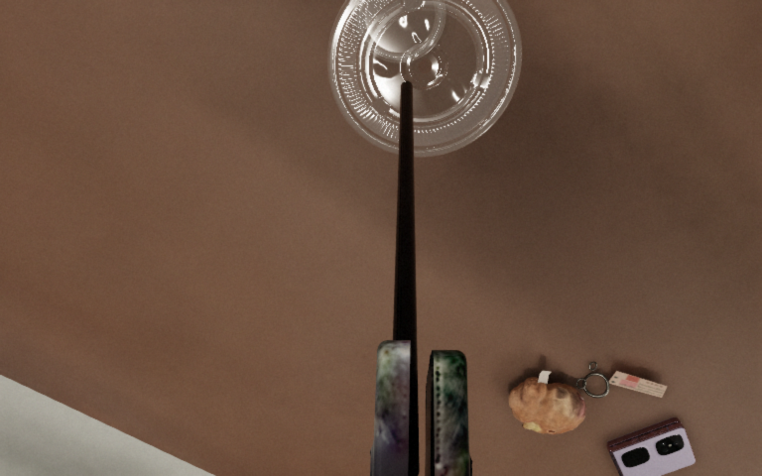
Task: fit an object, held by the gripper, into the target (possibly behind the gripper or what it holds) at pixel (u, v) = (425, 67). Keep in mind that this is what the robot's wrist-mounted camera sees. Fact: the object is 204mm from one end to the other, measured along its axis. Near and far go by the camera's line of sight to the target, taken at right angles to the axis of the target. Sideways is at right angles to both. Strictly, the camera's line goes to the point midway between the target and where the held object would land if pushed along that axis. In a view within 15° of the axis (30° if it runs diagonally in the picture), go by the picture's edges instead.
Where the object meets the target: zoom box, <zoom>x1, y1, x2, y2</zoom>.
<zoom>220, 0, 580, 360</zoom>
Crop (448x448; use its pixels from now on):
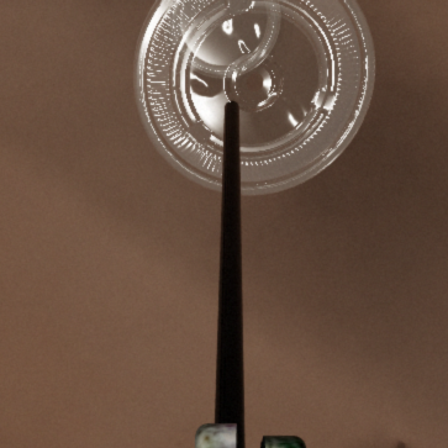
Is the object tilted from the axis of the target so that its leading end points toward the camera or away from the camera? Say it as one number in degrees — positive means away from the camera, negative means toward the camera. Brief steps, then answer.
Leading end at (231, 107)
50 mm back along its center line: (231, 162)
If it were straight, that would be at (247, 152)
The difference has a component of 2.4 px away from the camera
At about 2.91 px/mm, that's 2.4 / 2.91 = 0.8 mm
Its tail end leans asin(0.8 / 50) = 1° that way, so its leading end points toward the camera
=> -1
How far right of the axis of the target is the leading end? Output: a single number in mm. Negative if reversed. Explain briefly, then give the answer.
Leading end at (231, 107), target at (255, 83)
Gap along the axis ≈ 26.3 mm
Pushed straight in, it lands at (225, 89)
Its miss has a component of 30.2 px left
Scale that way ≈ 2.45 px/mm
Offset = 30.2 / 2.45 = 12.3 mm
=> -12.3
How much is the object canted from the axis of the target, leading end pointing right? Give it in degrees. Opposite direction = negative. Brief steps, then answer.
Leading end at (231, 107)
50 mm back along its center line: (231, 162)
If it were straight, that would be at (247, 152)
The difference has a component of 18.6 px left
At about 3.1 px/mm, that's 18.6 / 3.1 = 6.0 mm
Its tail end leans asin(6.0 / 50) = 7° that way, so its leading end points right
=> 7
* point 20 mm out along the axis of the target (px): (262, 97)
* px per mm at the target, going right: 2.5
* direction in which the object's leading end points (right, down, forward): [0.04, -0.57, 0.82]
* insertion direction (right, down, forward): [-0.06, -0.51, 0.86]
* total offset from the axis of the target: 12.7 mm
